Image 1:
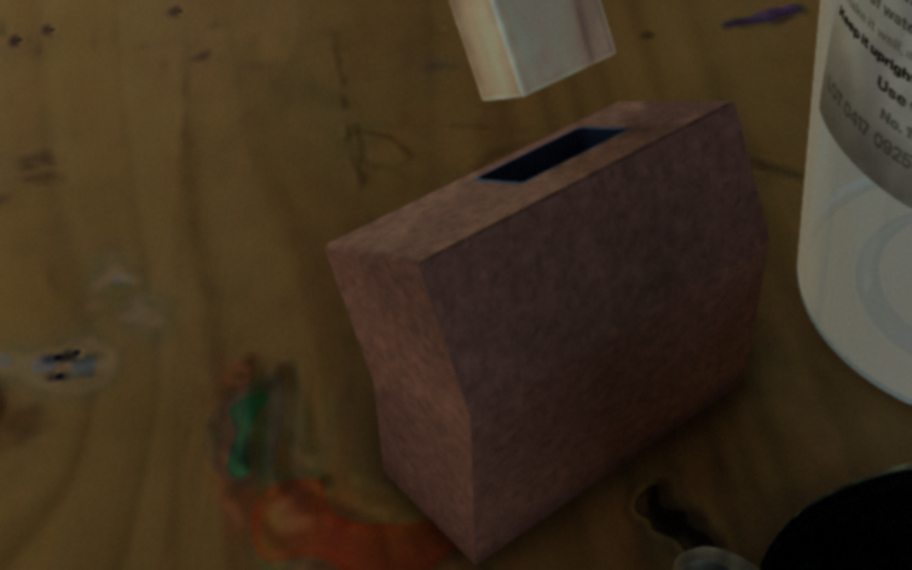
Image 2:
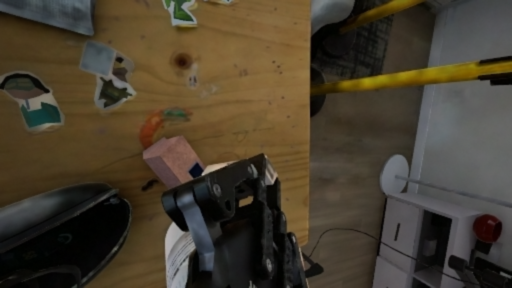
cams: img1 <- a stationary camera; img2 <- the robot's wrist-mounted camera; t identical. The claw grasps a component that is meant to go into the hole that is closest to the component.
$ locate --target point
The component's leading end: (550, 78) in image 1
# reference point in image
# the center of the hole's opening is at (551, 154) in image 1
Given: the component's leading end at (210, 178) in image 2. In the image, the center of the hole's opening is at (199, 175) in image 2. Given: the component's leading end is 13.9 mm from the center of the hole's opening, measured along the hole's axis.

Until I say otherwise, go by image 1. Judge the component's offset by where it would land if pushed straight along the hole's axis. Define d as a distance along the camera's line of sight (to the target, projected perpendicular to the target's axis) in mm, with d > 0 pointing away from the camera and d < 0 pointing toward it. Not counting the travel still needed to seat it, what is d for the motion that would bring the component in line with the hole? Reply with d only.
-3.0
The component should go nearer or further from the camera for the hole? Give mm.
Nearer, 3.0 mm.
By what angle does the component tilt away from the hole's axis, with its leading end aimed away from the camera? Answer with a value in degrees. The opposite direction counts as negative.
-2
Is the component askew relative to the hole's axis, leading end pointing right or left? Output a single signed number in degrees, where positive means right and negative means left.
1
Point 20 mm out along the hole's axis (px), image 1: (522, 57)
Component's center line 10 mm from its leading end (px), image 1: (534, 29)
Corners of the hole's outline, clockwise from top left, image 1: (477, 178), (578, 128), (626, 129), (522, 182)
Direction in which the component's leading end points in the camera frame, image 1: [0.32, 0.91, 0.27]
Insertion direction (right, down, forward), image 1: [0.30, 0.90, 0.31]
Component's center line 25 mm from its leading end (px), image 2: (228, 175)
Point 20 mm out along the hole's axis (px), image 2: (212, 174)
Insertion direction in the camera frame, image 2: [-0.80, 0.15, 0.59]
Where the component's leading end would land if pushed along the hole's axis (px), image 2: (202, 179)
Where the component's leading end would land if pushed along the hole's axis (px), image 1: (569, 144)
